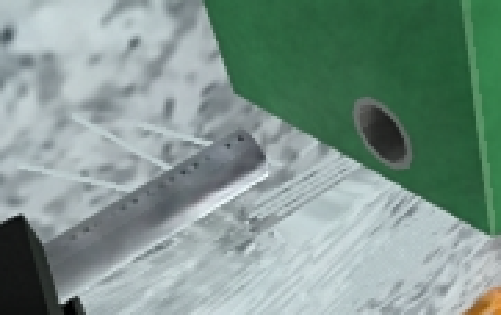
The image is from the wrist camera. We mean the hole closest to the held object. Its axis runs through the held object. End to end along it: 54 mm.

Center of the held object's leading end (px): (252, 152)
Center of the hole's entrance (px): (381, 133)
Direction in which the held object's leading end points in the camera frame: [0.85, -0.49, 0.19]
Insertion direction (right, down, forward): [0.85, -0.49, 0.18]
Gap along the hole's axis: 15 mm
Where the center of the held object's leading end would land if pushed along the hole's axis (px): (337, 101)
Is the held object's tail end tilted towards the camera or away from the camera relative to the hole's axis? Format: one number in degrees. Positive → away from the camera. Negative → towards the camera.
0
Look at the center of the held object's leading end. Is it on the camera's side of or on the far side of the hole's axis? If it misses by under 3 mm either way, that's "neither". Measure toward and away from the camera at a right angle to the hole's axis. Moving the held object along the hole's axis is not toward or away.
Far side
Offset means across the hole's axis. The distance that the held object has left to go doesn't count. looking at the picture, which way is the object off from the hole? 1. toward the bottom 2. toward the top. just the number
2
